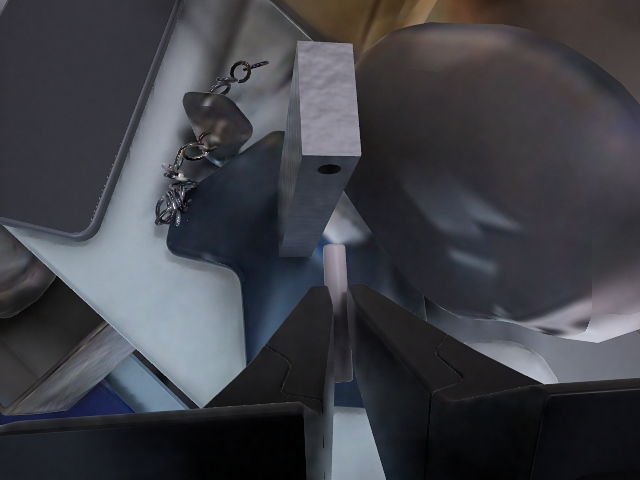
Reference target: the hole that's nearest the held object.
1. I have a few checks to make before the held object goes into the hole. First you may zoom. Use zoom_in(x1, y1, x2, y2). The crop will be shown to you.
zoom_in(210, 70, 500, 360)
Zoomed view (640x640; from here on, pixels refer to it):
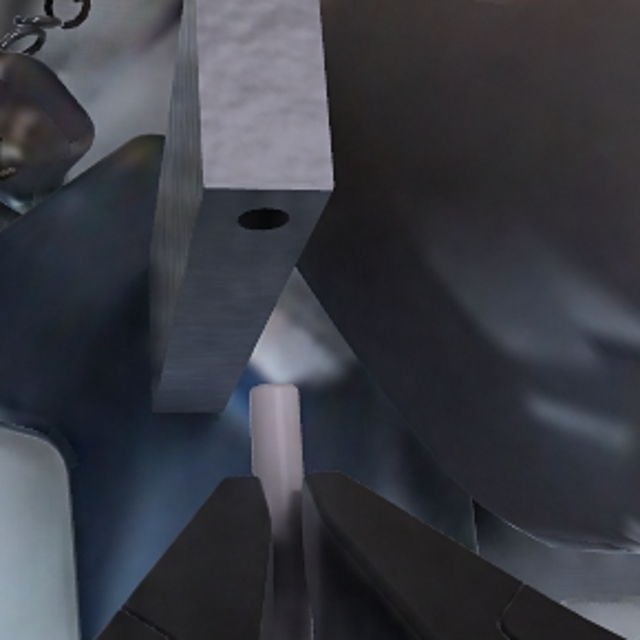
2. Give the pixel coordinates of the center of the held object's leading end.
(273, 386)
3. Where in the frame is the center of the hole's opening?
(263, 219)
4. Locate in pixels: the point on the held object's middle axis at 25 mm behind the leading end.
(285, 612)
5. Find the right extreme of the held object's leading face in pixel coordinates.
(298, 385)
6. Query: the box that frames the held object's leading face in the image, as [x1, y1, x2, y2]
[249, 382, 297, 391]
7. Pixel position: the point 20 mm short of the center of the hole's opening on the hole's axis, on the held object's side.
(273, 383)
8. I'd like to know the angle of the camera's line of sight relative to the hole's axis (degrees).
66 degrees
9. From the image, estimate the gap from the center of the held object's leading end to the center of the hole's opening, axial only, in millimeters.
19.9 mm
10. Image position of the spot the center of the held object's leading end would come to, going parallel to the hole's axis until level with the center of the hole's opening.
(263, 225)
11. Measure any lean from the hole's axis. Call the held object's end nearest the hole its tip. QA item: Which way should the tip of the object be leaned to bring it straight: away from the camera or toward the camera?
The tip should be leaned 4° away from the camera.
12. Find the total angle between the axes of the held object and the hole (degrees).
4 degrees
